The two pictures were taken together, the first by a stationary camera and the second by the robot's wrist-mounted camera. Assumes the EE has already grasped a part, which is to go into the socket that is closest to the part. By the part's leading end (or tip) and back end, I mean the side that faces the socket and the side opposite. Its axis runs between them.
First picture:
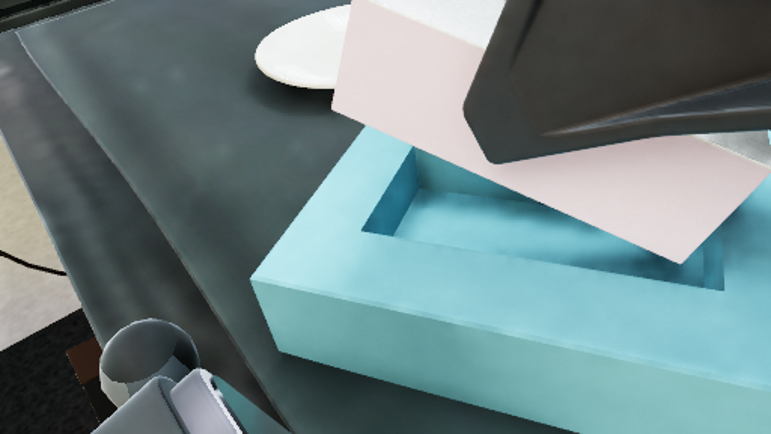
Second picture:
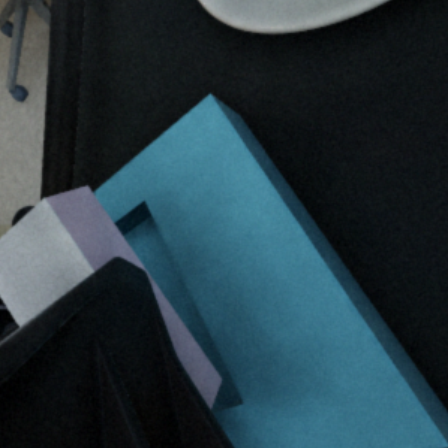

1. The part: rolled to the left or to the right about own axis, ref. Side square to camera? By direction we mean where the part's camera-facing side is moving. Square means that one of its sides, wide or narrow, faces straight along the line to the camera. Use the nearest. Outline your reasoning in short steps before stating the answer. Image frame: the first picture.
Across its leading end, its midline runs from [366, 69] to [681, 206]
Square to the camera, that would run from [369, 66] to [681, 211]
So it's rolled about 3° to the right
Answer: Right

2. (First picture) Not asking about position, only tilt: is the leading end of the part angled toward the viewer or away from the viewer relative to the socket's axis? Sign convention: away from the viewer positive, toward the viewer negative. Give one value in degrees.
3

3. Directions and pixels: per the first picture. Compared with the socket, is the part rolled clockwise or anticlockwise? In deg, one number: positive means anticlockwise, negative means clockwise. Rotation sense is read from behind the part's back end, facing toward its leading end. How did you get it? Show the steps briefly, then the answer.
Across its leading end, its midline runs from [366, 69] to [681, 206]
Matched to the socket, that would run from [365, 69] to [681, 206]
So it's rolled about 0°
Answer: 0

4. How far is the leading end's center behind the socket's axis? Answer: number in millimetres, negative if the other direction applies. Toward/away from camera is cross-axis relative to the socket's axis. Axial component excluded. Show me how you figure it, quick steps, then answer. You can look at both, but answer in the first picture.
The first picture: leading end at [518, 135], socket at [537, 202]
The second picture: leading end at [112, 302], socket at [147, 311]
Let g be the gap along the axis, d the offset away from the first picture's camera, and s the offset to the right in the first picture
s ≈ -4.4 mm
In the first picture it looks 13.5 mm out along the axis: 0.78 g + 0.62 d + 0.01 s = 13.5
In the second picture it looks 10.5 mm out along the axis: 0.56 g - 0.74 d - 0.38 s = 10.5
Solving: g = 16.8 mm, d = 0.8 mm
Answer: 0.8

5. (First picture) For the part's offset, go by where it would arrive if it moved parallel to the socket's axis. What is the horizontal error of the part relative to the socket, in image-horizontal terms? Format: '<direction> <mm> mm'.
left 4.4 mm
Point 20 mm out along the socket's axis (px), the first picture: [541, 123]
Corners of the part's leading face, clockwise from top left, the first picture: [395, 37], [681, 158], [680, 265], [330, 109]
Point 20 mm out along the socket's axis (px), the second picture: [111, 315]
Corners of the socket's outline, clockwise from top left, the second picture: [80, 248], [144, 200], [244, 403], [149, 432]
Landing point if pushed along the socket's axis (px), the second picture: [141, 299]
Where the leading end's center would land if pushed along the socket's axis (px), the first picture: [517, 200]

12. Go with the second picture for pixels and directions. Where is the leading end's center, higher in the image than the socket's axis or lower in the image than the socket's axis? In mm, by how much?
Higher, 4.2 mm

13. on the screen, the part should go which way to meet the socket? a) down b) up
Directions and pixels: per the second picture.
a

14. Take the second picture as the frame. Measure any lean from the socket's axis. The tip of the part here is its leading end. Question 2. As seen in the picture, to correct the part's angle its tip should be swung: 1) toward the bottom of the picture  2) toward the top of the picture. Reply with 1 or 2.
1

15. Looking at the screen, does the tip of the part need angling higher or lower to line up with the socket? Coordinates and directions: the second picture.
Lower
